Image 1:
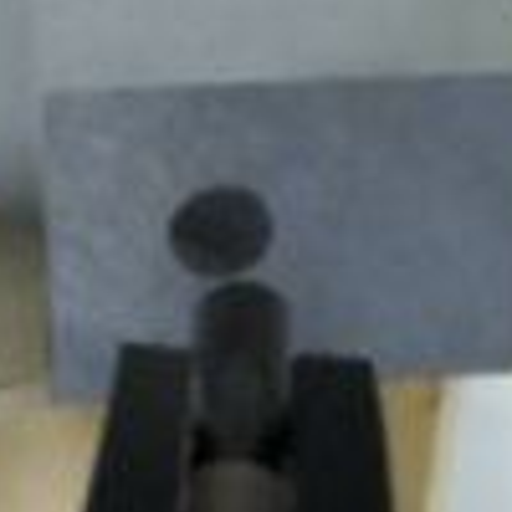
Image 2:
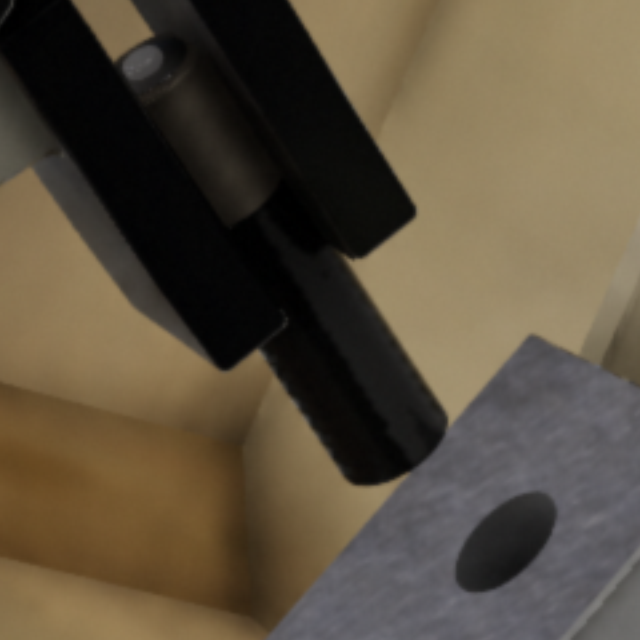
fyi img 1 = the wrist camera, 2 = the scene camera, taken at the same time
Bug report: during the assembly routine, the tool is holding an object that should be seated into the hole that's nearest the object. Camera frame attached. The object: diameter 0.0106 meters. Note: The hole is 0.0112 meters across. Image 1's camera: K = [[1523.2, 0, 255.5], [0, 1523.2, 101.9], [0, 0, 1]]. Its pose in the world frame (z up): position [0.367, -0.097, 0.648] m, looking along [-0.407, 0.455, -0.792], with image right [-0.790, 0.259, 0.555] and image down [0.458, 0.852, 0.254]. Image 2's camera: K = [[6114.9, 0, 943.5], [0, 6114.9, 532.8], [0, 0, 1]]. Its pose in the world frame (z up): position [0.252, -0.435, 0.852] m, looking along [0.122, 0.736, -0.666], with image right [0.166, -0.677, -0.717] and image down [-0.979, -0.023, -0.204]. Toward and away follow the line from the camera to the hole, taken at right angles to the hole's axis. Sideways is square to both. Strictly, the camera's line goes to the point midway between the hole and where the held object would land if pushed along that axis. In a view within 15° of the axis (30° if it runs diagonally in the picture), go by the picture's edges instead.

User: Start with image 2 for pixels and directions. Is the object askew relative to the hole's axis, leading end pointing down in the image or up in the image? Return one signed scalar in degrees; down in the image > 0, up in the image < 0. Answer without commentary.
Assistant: 10.2

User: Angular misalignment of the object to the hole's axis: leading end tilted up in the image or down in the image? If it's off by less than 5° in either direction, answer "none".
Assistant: down

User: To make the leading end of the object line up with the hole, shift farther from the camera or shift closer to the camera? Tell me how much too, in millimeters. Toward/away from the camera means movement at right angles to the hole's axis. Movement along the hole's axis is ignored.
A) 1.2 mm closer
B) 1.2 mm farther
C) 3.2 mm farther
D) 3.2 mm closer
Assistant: D

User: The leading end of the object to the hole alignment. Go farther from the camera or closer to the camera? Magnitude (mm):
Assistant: 3.2 mm closer
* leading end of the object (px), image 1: (241, 325)
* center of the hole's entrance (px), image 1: (221, 233)
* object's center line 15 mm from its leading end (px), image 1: (237, 412)
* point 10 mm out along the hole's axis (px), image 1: (234, 283)
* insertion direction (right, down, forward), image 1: [-0.16, -0.43, 0.89]
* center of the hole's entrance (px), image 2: (505, 542)
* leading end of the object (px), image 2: (396, 446)
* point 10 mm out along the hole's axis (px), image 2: (435, 472)
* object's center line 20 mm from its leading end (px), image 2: (284, 276)
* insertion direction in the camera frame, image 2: [0.57, 0.61, 0.55]
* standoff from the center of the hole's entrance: 12.8 mm
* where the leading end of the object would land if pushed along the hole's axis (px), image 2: (486, 535)
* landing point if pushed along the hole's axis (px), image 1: (223, 258)
